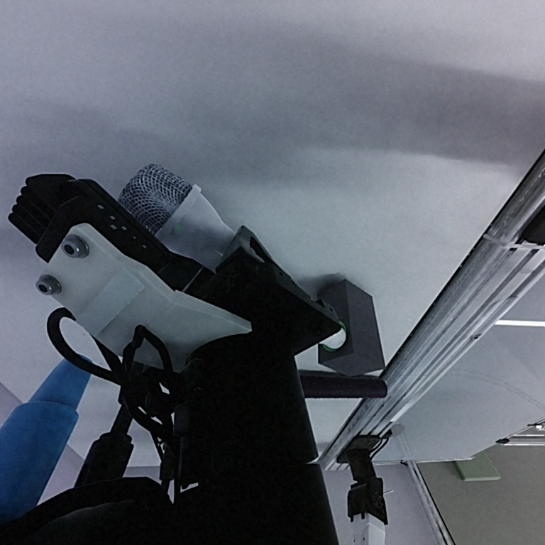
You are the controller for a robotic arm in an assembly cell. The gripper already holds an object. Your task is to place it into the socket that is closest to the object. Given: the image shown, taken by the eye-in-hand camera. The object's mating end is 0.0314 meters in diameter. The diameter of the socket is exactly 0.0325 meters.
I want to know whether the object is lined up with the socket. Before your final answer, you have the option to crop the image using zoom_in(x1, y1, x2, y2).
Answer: zoom_in(280, 290, 380, 390)
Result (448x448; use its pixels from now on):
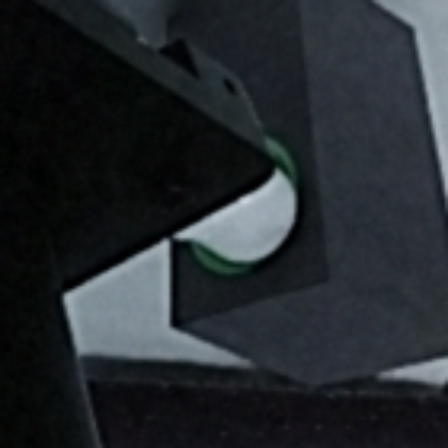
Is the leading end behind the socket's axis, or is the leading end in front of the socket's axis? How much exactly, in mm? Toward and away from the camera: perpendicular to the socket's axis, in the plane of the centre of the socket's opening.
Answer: 9.2 mm in front
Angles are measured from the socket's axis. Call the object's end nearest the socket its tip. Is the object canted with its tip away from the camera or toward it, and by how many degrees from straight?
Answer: Tip away from the camera, 6°
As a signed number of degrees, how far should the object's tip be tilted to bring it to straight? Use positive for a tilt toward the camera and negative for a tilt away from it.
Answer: +6°
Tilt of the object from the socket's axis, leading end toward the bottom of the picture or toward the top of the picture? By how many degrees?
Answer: 7 degrees down
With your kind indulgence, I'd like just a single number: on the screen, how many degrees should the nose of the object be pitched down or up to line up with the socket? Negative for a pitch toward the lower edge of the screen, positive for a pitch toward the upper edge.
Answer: +7°
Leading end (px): (251,214)
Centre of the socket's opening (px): (239,202)
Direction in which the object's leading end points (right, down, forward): [0.68, 0.55, 0.48]
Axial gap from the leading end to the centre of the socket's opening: 3.6 mm
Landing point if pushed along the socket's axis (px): (261,219)
